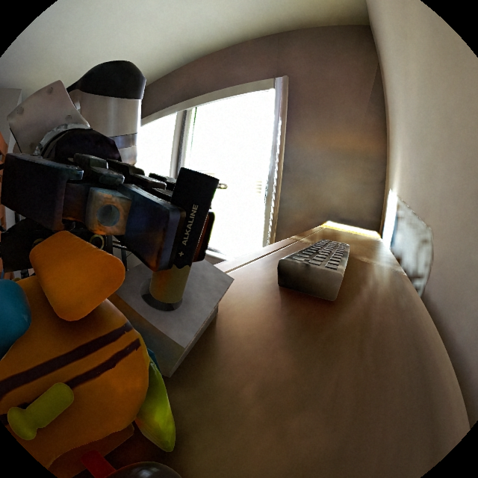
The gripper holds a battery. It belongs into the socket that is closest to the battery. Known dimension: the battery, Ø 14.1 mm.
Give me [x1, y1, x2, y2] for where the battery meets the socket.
[70, 170, 280, 380]
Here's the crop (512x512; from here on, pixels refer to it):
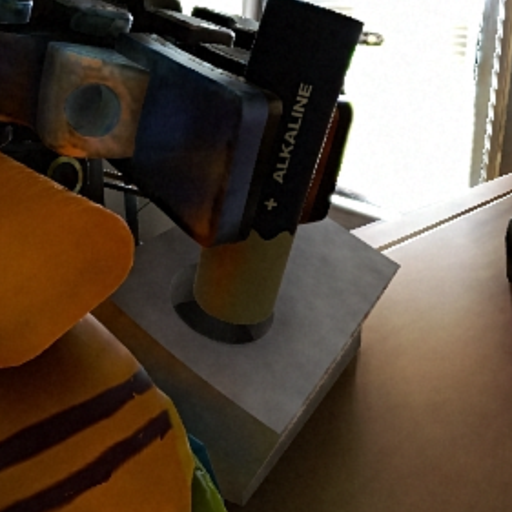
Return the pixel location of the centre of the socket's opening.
(222, 300)
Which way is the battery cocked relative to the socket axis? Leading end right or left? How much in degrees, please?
Right, 8°
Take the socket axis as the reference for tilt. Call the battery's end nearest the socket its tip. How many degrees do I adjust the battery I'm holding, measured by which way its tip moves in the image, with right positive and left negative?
-8°
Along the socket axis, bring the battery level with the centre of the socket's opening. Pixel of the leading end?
(227, 315)
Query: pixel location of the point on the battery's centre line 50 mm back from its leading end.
(317, 8)
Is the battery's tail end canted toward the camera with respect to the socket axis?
No
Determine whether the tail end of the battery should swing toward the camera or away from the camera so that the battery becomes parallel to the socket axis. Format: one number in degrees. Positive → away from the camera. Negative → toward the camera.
-8
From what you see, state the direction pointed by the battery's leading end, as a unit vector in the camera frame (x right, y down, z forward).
[-0.34, 0.91, 0.25]
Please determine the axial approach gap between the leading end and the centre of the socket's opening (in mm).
2.8 mm
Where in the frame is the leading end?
(232, 304)
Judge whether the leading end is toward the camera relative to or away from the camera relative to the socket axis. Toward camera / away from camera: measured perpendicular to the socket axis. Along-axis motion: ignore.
Toward
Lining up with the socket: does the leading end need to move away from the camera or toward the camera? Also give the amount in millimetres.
Away, 2.9 mm
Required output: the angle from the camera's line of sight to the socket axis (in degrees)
47°
